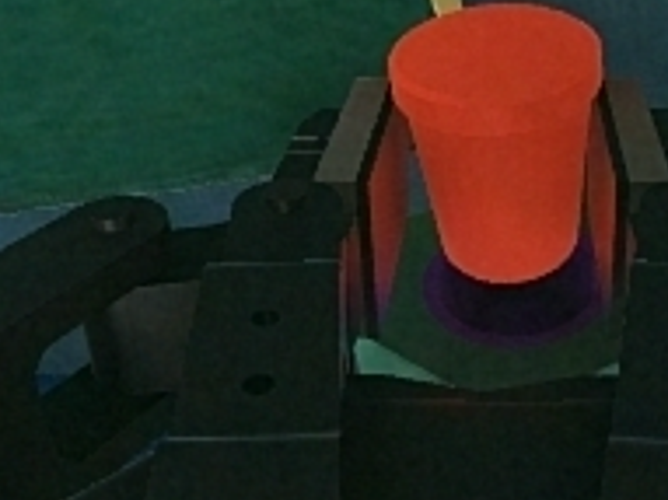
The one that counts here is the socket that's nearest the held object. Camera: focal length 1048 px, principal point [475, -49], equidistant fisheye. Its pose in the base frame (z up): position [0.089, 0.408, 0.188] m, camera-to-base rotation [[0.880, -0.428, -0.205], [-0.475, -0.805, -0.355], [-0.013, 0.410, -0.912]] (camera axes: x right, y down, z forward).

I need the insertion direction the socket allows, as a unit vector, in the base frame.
[-0.40, -0.92, 0.00]
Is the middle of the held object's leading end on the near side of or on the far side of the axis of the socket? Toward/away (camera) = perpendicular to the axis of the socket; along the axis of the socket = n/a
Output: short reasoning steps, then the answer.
Leading end at [510, 242], socket at [518, 279]
Gap along the axis ≈ 17.9 mm
Pushed straight in, it lands at [517, 324]
Its miss has a component of 45.0 px to the near side
Scale that way ≈ 4.04 px/mm
Offset = 45.0 / 4.04 = 11.1 mm
So: near side
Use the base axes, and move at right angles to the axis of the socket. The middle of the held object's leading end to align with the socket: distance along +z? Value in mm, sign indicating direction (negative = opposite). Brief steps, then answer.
Move right ≈ 0.7 mm, along [0.92, -0.40, -0.04]
Move to the far side ≈ 11.1 mm, along [-0.03, 0.01, -1.00]
z: 0.7 × -0.04 + 11.1 × -1.0 = -11.1 mm
So: -11.1
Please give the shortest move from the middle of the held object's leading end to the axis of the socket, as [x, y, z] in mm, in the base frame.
[0.3, -0.1, -11.2]
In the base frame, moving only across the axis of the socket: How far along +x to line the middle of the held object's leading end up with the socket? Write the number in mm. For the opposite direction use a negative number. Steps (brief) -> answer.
Move right ≈ 0.7 mm, along [0.92, -0.40, -0.04]
Move to the far side ≈ 11.1 mm, along [-0.03, 0.01, -1.00]
x: 0.7 × 0.92 + 11.1 × -0.03 = 0.3 mm
So: 0.3
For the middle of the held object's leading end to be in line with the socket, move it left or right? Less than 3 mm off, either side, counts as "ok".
ok
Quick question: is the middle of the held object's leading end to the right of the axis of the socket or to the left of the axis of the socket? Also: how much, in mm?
0.7 mm left
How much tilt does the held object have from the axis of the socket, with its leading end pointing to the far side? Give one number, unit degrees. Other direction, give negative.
-2
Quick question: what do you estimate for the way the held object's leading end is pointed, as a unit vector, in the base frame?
[-0.40, -0.92, 0.03]
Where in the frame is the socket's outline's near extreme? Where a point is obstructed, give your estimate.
[523, 335]
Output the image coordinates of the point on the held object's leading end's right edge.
[577, 236]
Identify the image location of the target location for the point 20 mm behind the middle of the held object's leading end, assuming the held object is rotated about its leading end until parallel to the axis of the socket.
[501, 135]
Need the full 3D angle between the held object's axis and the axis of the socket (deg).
2
